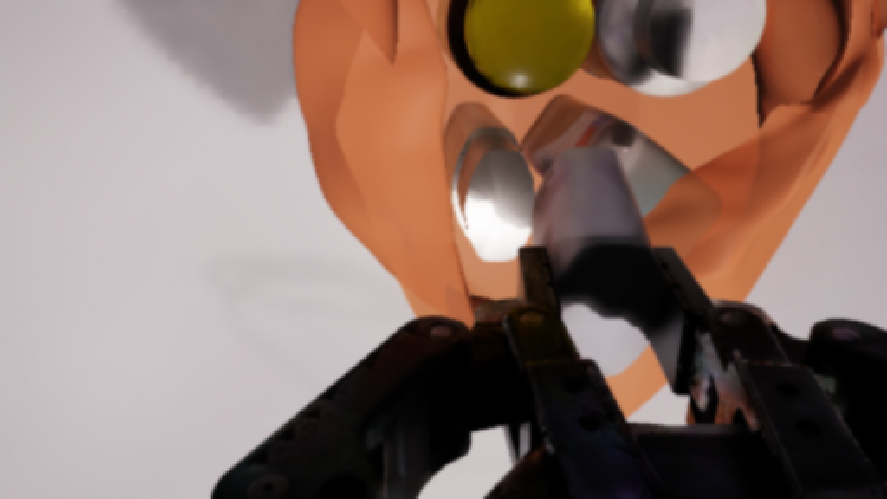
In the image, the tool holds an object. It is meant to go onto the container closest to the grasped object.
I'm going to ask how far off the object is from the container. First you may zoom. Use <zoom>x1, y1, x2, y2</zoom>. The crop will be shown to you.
<zoom>300, 40, 680, 420</zoom>
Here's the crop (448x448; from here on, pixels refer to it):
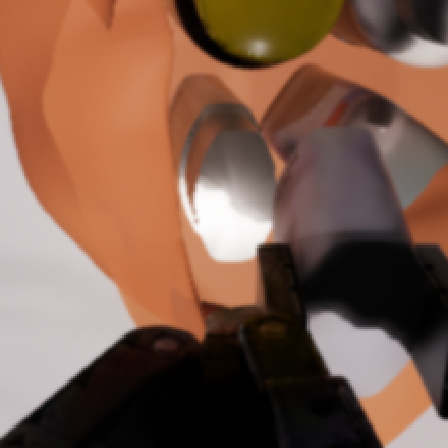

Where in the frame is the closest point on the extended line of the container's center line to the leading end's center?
(253,232)

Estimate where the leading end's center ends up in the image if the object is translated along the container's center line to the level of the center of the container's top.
(303,175)

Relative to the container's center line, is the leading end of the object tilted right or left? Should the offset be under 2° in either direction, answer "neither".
Right

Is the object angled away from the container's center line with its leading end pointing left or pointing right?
Right

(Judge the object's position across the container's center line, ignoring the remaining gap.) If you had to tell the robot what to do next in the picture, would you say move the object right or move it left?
I'd say move it left.

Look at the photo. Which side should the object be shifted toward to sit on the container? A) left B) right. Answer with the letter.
A

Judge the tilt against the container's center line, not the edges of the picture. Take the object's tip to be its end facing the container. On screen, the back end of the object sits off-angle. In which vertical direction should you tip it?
Up

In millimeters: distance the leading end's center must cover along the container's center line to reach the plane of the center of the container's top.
30.6 mm

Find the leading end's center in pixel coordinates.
(329,206)

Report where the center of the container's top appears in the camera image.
(236,197)

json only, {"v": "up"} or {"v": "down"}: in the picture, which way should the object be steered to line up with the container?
{"v": "down"}

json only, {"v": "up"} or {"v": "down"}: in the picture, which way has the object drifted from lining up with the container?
{"v": "up"}

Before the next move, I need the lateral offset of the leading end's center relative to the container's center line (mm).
20.7
